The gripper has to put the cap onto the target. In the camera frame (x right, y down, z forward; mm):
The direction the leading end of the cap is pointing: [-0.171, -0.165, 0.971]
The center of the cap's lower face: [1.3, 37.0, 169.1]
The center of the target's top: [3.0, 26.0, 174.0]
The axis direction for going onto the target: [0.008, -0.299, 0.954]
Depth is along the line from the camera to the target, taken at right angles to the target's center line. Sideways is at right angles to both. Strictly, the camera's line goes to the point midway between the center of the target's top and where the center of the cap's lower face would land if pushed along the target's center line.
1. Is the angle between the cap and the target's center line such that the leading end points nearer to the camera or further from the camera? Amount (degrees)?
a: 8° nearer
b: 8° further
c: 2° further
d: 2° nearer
b

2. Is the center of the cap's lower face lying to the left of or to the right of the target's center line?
Left

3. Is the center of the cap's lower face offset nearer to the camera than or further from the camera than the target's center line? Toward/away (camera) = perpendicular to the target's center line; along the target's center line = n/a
Further

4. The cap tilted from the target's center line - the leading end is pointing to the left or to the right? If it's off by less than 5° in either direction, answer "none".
Left
